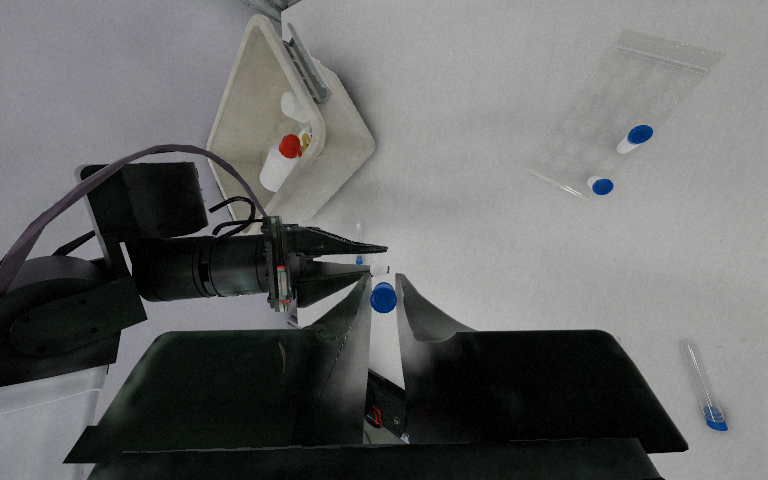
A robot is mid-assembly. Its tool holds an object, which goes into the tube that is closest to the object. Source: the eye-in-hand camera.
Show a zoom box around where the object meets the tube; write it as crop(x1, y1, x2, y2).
crop(330, 230, 430, 330)
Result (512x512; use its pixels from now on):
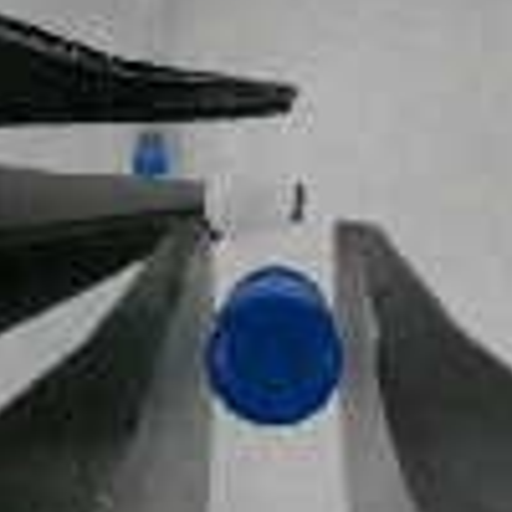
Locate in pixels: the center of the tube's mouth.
(249, 202)
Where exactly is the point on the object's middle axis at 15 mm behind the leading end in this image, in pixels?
(274, 355)
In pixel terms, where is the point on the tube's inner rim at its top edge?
(249, 160)
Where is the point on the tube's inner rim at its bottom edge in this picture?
(249, 245)
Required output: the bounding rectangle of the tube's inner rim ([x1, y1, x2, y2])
[207, 160, 292, 245]
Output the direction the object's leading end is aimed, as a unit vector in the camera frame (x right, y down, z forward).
[0.01, -0.07, 1.00]
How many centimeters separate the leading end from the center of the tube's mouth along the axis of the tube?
Hard to tell when looking along the axis: roughly 2.2 to 4 cm. A side view would help.
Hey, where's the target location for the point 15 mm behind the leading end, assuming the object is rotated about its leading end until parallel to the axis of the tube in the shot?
(273, 354)
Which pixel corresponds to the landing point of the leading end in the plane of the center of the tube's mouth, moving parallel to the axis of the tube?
(280, 245)
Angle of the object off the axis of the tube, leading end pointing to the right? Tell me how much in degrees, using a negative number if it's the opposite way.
0
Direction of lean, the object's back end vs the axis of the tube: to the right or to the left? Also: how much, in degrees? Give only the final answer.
0°
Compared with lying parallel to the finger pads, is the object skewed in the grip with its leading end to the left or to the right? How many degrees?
right, 1°
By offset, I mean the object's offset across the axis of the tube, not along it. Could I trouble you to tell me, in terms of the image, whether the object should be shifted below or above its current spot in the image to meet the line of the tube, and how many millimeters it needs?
Above, 6 mm
